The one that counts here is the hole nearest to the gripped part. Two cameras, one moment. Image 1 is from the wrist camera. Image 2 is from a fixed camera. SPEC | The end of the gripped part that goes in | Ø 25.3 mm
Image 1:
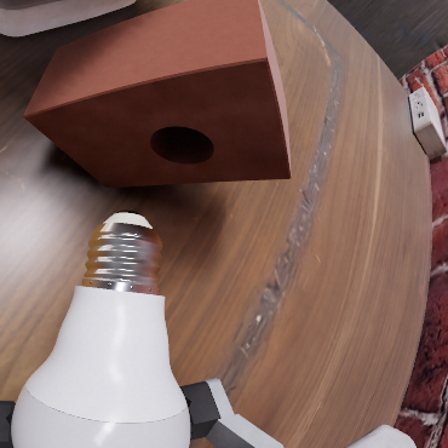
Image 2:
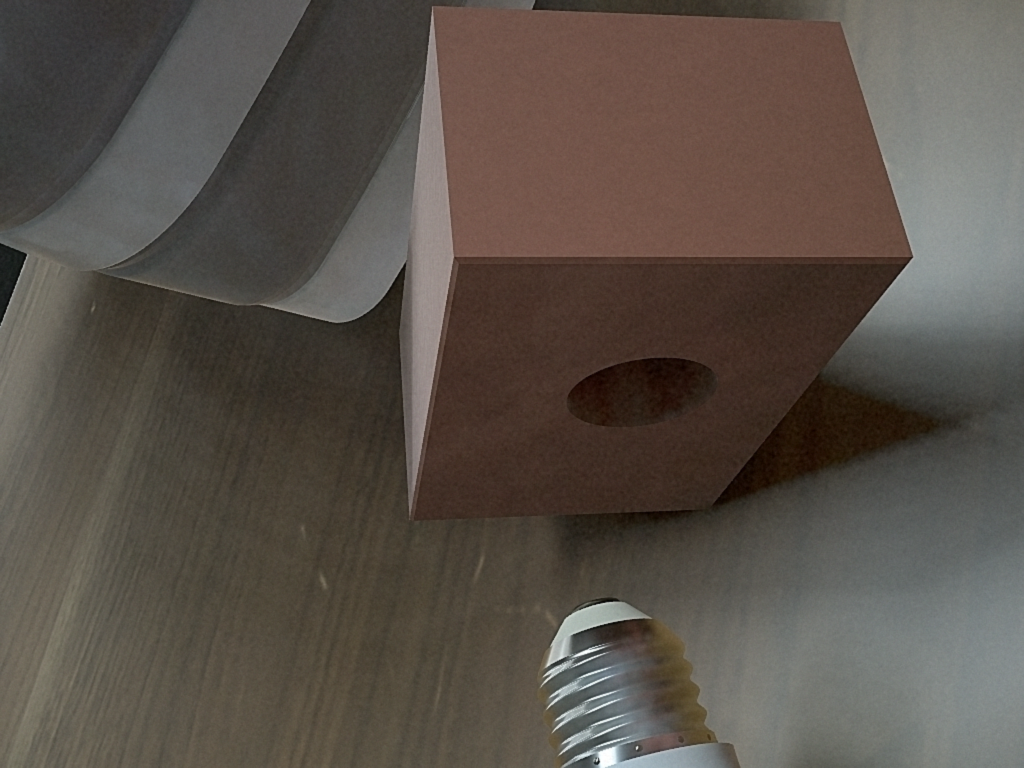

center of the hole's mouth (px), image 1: (181, 146)
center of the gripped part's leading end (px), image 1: (129, 211)
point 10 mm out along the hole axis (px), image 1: (178, 167)
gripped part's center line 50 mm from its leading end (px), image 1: (111, 357)
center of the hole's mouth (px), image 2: (642, 394)
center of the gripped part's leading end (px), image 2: (593, 603)
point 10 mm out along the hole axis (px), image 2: (650, 446)
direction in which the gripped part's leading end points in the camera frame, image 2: [-0.23, -0.85, 0.47]
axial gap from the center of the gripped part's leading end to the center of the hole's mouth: 33.6 mm
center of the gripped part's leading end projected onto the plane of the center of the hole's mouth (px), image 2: (569, 421)
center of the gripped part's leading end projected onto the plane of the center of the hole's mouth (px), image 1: (147, 133)

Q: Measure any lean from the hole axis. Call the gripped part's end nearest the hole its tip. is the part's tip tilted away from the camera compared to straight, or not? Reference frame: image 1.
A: no

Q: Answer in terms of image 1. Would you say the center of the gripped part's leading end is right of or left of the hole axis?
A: left

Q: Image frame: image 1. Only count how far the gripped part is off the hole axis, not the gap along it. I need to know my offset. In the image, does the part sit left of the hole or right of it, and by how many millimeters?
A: Left of it, 14.4 mm

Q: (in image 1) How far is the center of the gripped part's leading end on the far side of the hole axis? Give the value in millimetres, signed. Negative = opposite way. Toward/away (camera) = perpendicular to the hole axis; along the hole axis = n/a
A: -4.3
